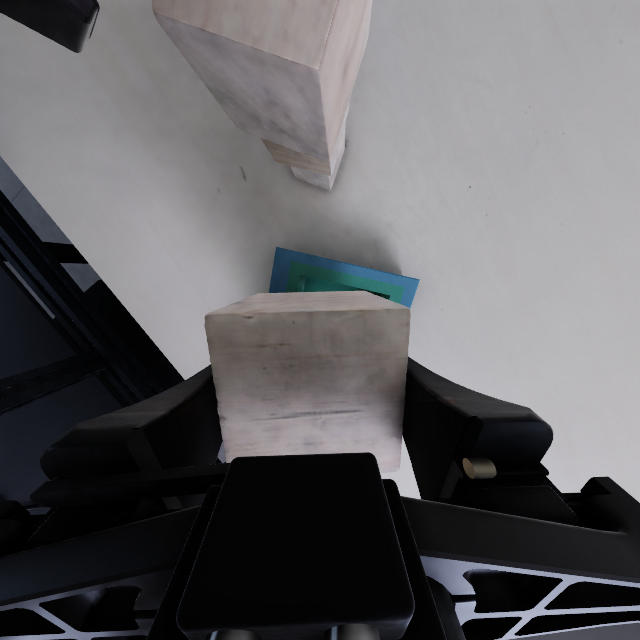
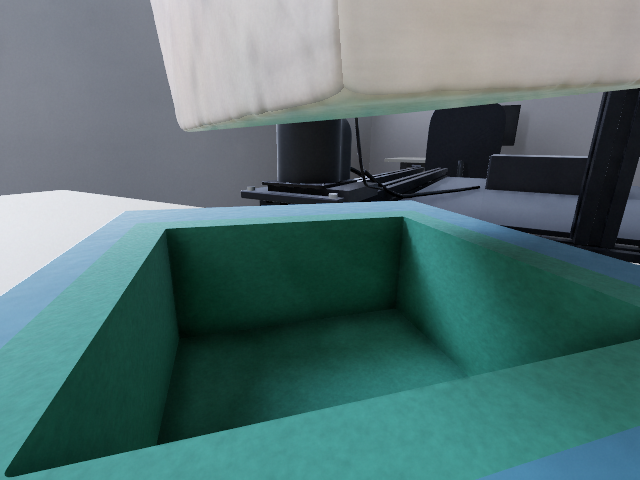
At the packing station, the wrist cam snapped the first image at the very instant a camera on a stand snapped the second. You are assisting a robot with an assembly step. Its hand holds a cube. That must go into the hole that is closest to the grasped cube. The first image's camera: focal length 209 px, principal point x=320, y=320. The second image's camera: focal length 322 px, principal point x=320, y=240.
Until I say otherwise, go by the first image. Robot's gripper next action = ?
Swing the cube's tail end 7° to the left, pivoting on its leading end. Roll it 14° clockwise, as seen from its tail end. Shift the cube 14.2 mm to the right and 6.7 mm toward the viewer. Then guide it straight in.
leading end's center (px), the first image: x=313, y=341
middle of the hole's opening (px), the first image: x=334, y=327
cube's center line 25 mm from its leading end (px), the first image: x=313, y=353
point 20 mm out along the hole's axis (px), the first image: x=333, y=333
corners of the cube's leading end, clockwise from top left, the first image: x=258, y=293, x=364, y=290, x=362, y=384, x=266, y=387
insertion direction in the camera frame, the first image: [0.10, -0.23, 0.97]
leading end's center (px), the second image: x=389, y=112
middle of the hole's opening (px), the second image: x=336, y=260
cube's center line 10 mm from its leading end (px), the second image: x=389, y=62
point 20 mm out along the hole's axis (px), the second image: x=338, y=169
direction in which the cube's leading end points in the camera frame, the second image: [0.09, 0.94, 0.34]
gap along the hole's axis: 32.3 mm
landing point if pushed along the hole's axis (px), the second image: x=380, y=247
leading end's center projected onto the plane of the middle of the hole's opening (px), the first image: x=317, y=330
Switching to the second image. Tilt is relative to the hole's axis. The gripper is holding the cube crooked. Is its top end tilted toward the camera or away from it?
toward
